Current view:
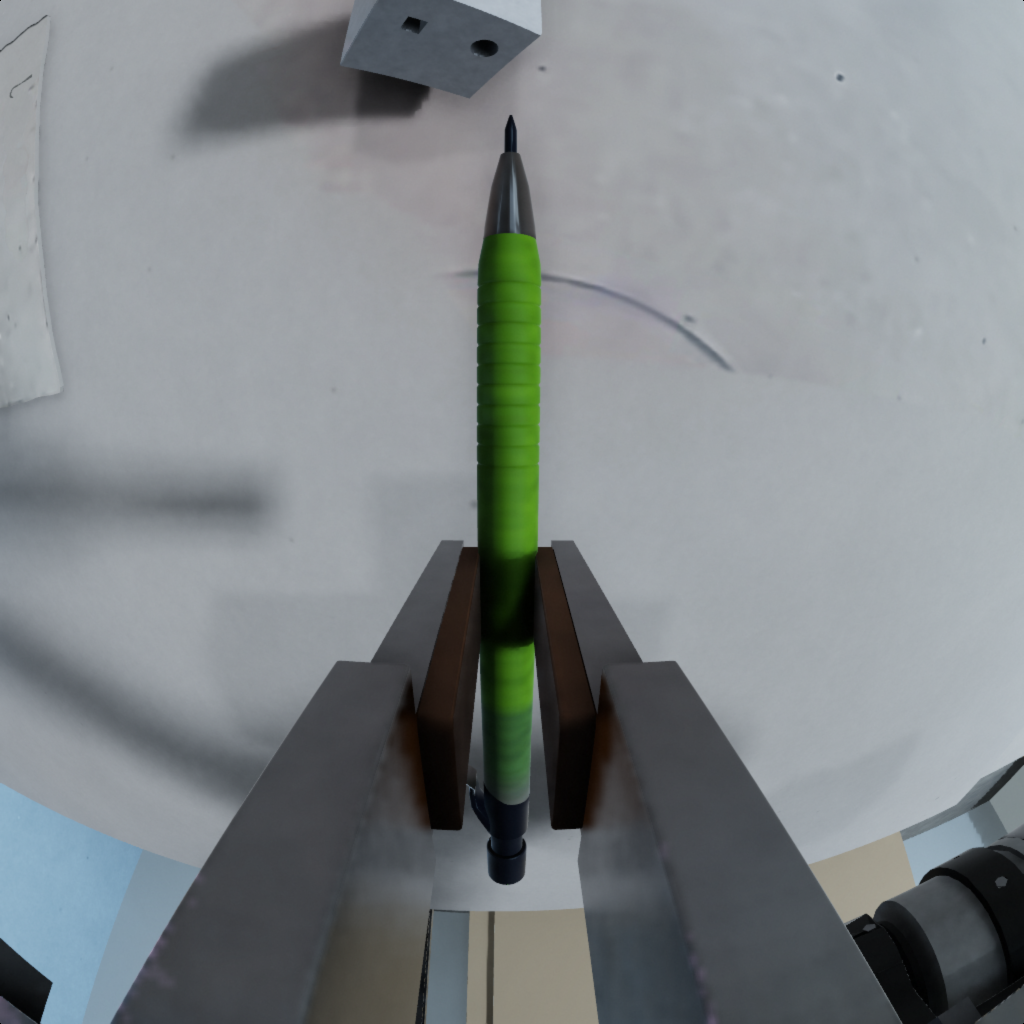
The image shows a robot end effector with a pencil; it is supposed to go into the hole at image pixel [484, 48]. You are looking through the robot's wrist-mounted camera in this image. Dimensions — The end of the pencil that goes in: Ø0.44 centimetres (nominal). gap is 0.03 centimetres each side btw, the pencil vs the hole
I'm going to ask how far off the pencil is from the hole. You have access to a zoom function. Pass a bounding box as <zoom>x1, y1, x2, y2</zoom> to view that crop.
<zoom>380, 0, 680, 300</zoom>
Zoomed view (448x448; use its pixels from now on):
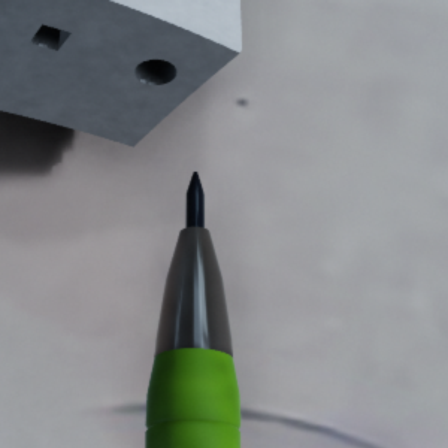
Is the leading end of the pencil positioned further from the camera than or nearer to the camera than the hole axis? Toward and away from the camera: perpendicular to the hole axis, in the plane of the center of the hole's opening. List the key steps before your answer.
Leading end at [195, 172], hole at [155, 72]
Gap along the axis ≈ 18.4 mm
Pushed straight in, it lands at [196, 62]
Its miss has a component of 10.0 px nearer to the camera
Scale that way ≈ 5.15 px/mm
Offset = 10.0 / 5.15 = 1.9 mm
Answer: Nearer
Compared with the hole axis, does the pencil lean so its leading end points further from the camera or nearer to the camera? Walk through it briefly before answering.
Leading end at [195, 172]
20 mm back along its center line: [193, 332]
If it were straight, that would be at [194, 326]
The difference has a component of 7.3 px further from the camera
At about 3.88 px/mm, that's 7.3 / 3.88 = 1.9 mm
Its back end leans asin(1.9 / 20) = 5° that way, so its leading end points nearer to the camera
Answer: Nearer
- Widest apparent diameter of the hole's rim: 42 px
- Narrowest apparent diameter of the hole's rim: 26 px
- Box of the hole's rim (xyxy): [134, 59, 176, 85]
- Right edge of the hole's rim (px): [177, 72]
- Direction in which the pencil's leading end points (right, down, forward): [0.01, -0.97, -0.25]
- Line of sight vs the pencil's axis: 59°
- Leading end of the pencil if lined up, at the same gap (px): [151, 181]
